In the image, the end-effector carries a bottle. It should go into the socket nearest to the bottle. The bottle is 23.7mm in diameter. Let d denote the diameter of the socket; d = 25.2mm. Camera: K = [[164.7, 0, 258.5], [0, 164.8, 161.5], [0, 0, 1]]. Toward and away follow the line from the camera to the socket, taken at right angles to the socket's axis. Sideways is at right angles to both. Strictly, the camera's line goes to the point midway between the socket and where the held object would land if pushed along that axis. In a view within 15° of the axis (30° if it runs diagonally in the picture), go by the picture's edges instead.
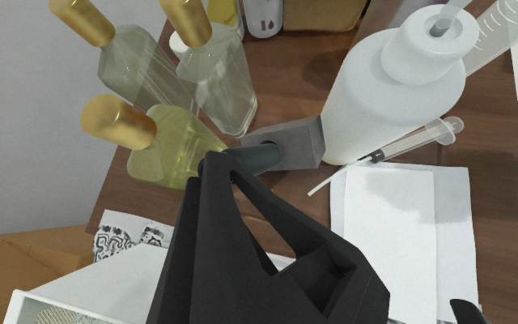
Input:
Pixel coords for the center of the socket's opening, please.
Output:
[268, 153]

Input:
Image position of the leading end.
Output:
[271, 155]

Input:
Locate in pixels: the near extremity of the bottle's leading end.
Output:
[280, 148]

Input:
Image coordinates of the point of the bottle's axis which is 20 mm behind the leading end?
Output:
[261, 158]

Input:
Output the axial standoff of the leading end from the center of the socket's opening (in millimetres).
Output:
3

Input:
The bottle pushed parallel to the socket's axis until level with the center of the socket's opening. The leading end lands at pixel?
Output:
[272, 154]

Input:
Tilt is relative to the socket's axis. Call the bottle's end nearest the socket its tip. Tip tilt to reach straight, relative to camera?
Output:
9° toward the camera.

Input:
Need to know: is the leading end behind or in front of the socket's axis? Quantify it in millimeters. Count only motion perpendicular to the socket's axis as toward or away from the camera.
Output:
2 mm in front

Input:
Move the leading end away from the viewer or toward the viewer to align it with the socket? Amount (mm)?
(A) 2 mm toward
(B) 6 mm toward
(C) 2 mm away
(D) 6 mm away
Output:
C
